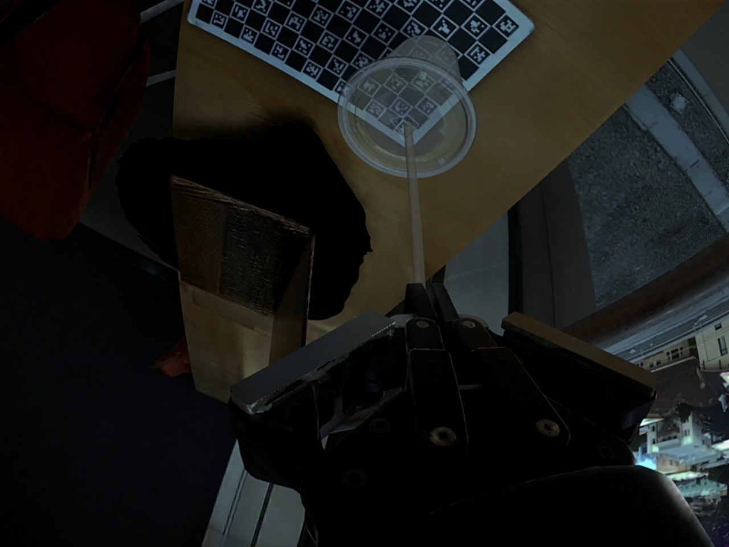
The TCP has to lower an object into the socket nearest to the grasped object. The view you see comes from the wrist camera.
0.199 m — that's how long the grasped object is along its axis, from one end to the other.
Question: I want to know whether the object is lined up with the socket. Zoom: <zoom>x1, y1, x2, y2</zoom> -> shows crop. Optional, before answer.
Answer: <zoom>340, 80, 440, 180</zoom>
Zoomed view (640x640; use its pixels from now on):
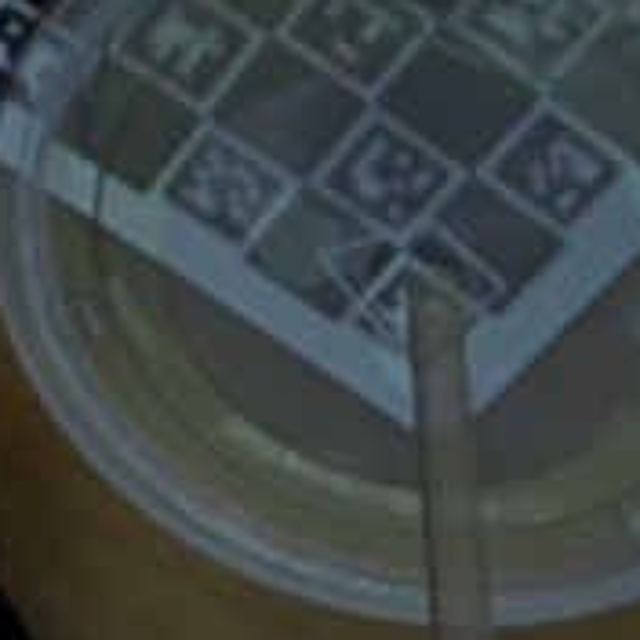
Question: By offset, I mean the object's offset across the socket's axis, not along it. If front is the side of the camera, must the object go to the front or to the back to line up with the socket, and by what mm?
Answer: To the back, 3 mm.
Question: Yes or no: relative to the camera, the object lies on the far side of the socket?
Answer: No
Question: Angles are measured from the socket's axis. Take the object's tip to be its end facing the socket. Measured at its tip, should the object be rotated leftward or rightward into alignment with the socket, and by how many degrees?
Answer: Rightward, 13°
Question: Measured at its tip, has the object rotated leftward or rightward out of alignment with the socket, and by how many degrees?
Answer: Leftward, 13°
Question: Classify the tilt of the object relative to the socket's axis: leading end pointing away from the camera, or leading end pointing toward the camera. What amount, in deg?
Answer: 5° toward
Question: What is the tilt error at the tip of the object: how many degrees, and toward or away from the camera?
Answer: 5° toward the camera
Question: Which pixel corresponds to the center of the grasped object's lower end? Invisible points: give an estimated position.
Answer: (431, 287)
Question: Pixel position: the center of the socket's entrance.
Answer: (404, 289)
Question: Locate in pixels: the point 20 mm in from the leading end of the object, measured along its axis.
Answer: (442, 405)
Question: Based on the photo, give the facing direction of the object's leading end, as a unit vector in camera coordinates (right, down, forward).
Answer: [0.02, -0.88, 0.47]
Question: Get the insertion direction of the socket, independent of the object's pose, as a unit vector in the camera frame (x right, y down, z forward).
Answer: [0.23, -0.80, 0.56]
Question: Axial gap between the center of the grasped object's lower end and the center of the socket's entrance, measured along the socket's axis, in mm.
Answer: 3 mm
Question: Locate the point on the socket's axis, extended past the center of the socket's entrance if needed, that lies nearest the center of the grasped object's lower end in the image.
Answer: (400, 301)
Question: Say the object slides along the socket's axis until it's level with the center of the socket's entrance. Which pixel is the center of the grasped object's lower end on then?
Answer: (435, 274)
